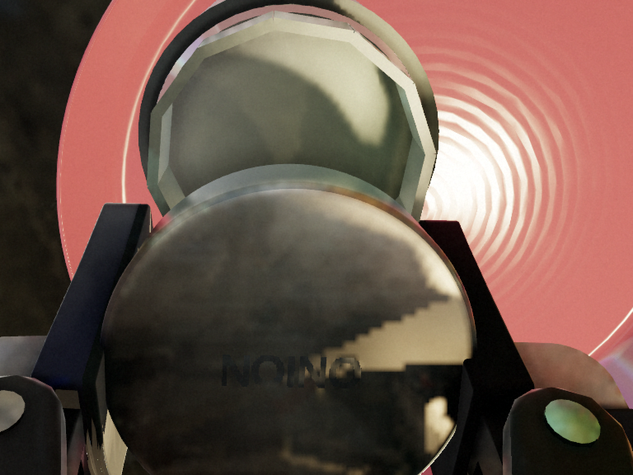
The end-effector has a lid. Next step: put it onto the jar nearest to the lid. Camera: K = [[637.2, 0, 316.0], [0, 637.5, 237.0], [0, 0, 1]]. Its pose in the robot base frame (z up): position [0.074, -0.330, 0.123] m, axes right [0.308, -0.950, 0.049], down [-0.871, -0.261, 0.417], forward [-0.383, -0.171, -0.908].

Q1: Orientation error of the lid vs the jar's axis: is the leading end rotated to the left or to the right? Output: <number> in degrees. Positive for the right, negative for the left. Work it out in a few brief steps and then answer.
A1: Leading end at [289, 325]
10 mm back along its center line: [291, 360]
If it were straight, that would be at [290, 371]
The difference has a component of 1.9 px to the right
At about 8.46 px/mm, that's 1.9 / 8.46 = 0.2 mm
Its tail end leans asin(0.2 / 10) = 1° that way, so its leading end points to the left
So: -1

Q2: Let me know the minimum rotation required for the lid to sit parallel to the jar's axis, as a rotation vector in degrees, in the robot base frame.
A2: [2, -9, 0]

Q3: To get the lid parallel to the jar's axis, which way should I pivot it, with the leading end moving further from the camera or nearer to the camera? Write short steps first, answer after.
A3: Leading end at [289, 325]
10 mm back along its center line: [291, 360]
If it were straight, that would be at [290, 371]
The difference has a component of 10.8 px nearer to the camera
At about 6.98 px/mm, that's 10.8 / 6.98 = 1.5 mm
Its tail end leans asin(1.5 / 10) = 9° that way, so its leading end points further from the camera
So: nearer

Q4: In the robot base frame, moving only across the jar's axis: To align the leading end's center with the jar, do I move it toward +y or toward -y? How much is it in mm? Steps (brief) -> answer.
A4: Move to the right ≈ 1.0 mm, along [0.32, -0.95, 0.00]
Move further from the camera ≈ -19.4 mm, along [-0.95, -0.32, 0.00]
y: 1.0 × -0.95 + -19.4 × -0.32 = 5.3 mm
So: +y, 5.3 mm

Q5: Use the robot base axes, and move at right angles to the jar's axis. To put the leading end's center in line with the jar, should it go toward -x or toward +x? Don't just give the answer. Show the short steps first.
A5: Move to the right ≈ 1.0 mm, along [0.32, -0.95, 0.00]
Move further from the camera ≈ -19.4 mm, along [-0.95, -0.32, 0.00]
x: 1.0 × 0.32 + -19.4 × -0.95 = 18.7 mm
So: +x

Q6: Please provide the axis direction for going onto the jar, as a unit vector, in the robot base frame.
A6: [0.00, 0.00, -1.00]

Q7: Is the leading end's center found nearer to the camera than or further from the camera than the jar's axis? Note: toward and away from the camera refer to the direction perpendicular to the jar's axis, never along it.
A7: further

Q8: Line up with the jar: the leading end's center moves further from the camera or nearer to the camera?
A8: nearer
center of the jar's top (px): [292, 170]
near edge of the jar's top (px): [288, 18]
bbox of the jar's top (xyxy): [145, 18, 433, 295]
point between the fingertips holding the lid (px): [286, 254]
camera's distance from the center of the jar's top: 8.3 cm
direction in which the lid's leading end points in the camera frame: [-0.07, -0.27, 0.96]
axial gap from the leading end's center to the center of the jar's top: 6.6 mm
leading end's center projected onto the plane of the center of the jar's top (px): [288, 300]
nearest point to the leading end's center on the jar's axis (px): [292, 188]
